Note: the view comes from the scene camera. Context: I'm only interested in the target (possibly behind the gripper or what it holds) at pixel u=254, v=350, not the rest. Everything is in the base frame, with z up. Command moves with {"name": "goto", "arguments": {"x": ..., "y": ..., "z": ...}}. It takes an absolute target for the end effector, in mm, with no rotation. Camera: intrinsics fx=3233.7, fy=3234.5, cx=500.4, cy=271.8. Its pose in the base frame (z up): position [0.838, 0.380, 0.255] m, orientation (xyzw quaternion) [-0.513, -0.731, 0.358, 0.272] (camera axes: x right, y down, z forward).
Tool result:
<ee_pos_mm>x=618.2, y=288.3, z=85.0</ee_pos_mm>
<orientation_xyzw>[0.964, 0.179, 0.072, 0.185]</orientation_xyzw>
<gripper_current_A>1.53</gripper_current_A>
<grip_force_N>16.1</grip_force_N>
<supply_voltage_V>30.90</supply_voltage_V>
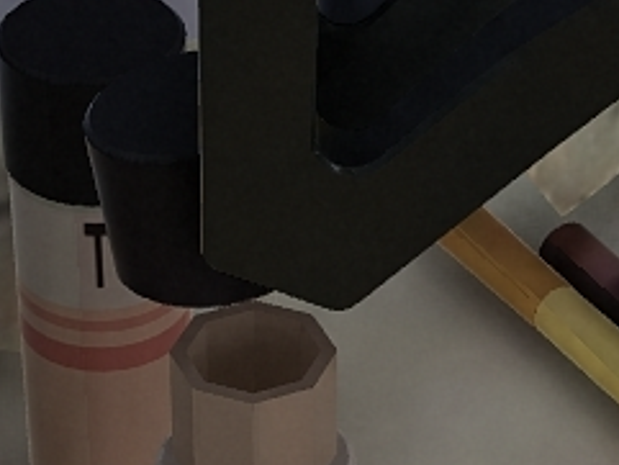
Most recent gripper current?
1.53 A

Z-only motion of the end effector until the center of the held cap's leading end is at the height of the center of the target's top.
{"name": "goto", "arguments": {"x": 618.2, "y": 288.3, "z": 76.0}}
